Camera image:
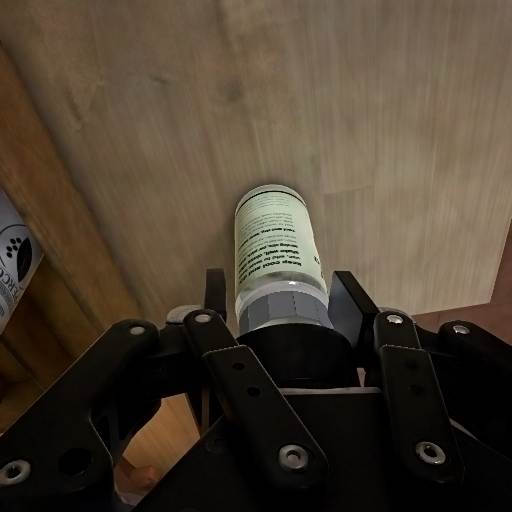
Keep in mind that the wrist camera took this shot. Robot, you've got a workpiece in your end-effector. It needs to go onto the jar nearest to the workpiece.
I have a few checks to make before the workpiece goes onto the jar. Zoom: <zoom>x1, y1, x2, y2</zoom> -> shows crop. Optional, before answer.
<zoom>70, 180, 360, 470</zoom>
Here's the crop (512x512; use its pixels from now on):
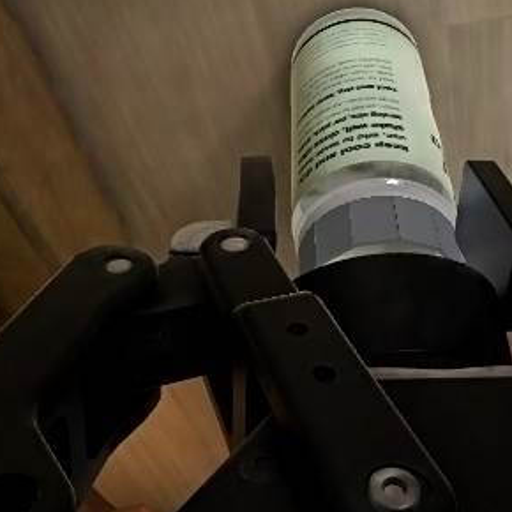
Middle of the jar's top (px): (384, 294)
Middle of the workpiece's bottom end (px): (379, 318)
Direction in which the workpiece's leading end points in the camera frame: [-0.06, -0.73, 0.68]
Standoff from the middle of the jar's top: 26.8 mm
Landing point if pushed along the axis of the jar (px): (367, 223)
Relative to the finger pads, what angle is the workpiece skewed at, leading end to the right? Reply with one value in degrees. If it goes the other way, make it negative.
0
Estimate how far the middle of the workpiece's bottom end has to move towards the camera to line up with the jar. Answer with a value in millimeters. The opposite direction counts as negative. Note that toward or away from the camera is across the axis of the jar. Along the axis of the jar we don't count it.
-27.3
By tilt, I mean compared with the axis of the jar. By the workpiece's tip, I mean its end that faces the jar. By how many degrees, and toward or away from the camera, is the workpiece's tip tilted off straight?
8 degrees, toward the camera.
